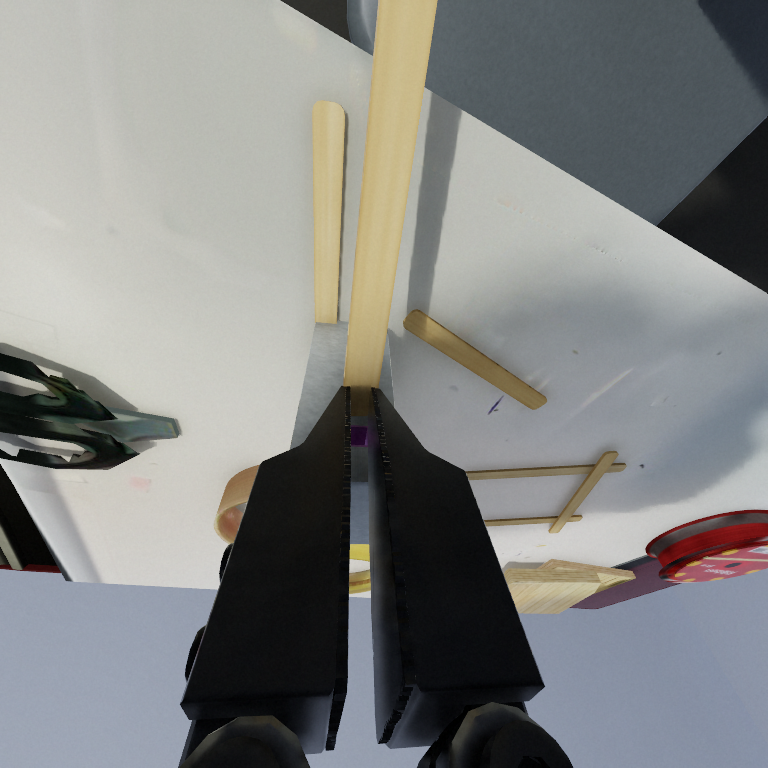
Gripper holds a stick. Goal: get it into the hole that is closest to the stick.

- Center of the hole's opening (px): x=343, y=435
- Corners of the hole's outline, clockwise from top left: x=320, y=425, x=367, y=427, x=367, y=445, x=318, y=443
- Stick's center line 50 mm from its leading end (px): x=384, y=191
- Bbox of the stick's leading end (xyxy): [341, 412, 373, 416]
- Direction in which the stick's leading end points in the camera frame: [-0.14, 0.87, 0.47]
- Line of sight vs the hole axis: 39°
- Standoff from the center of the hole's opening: 9 mm
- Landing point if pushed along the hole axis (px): x=354, y=436
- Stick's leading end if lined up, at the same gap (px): x=345, y=412
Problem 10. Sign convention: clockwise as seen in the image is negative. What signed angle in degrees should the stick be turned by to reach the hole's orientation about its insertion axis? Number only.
-7
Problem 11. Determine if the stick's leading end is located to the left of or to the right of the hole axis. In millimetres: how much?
Right, 3 mm
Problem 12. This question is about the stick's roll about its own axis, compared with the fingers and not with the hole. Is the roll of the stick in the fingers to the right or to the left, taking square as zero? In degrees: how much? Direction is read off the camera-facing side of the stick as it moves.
Right, 7°
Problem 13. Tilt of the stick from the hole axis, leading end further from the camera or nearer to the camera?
Nearer
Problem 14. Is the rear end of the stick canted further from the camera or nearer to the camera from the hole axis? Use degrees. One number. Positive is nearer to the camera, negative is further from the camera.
-14
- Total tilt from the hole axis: 14°
